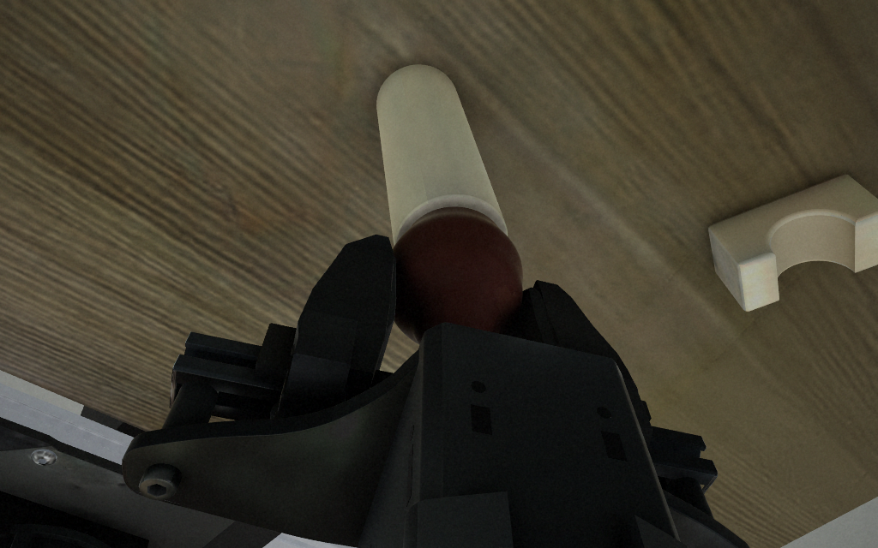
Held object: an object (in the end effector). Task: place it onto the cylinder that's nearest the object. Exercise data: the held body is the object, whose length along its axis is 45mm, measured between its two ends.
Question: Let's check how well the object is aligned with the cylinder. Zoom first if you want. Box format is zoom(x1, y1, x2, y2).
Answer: zoom(360, 140, 600, 380)
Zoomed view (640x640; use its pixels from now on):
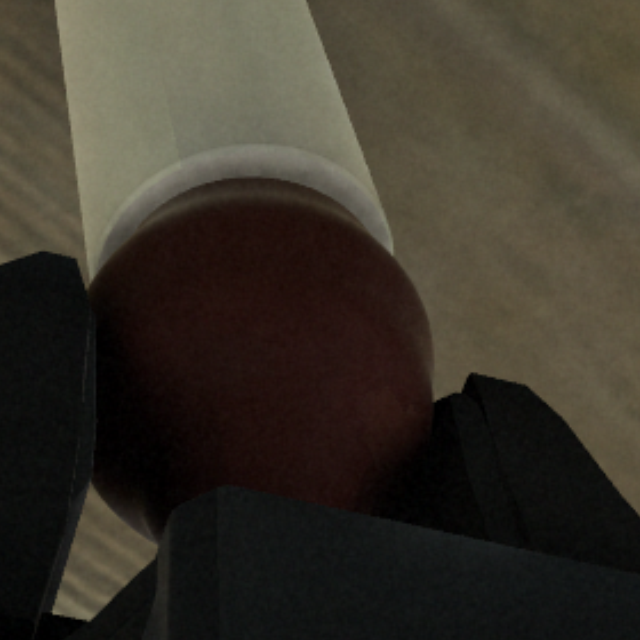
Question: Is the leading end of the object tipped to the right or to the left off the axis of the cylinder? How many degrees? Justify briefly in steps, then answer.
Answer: Leading end at (250, 289)
20 mm back along its center line: (251, 431)
If it were straight, that would be at (284, 425)
The difference has a component of 33.3 px to the left
At about 11.76 px/mm, that's 33.3 / 11.76 = 2.8 mm
Its rear end leans asin(2.8 / 20) = 8° that way, so its leading end points to the right
=> 8° right
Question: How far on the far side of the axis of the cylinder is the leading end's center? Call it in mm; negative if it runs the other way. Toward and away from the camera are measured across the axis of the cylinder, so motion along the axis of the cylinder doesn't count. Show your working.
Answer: Leading end at (250, 289), cylinder at (245, 283)
Gap along the axis ≈ 3.5 mm
Pushed straight on, it lands at (245, 268)
Its miss has a component of 14.4 px nearer to the camera
Scale that way ≈ 8.46 px/mm
Offset = 14.4 / 8.46 = 1.7 mm
=> -1.7
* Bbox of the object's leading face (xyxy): [112, 173, 389, 395]
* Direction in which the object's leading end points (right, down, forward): [0.01, -0.63, 0.78]
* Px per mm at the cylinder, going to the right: 10.4
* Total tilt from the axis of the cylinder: 8°
